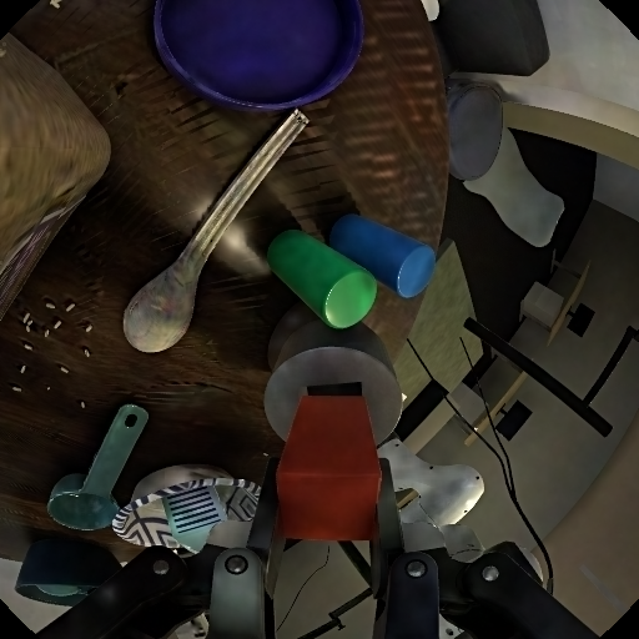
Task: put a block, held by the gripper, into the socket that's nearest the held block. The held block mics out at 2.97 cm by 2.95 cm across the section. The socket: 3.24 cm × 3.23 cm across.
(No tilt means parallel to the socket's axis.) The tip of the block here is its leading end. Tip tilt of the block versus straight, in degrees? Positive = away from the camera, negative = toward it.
+12°

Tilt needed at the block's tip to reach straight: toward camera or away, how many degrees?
Toward, 12°

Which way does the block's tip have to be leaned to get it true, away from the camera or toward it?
Toward

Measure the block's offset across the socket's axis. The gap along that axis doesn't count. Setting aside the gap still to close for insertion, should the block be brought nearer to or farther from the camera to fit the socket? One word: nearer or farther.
farther

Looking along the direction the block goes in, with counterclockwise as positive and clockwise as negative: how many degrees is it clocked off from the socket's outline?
-6°
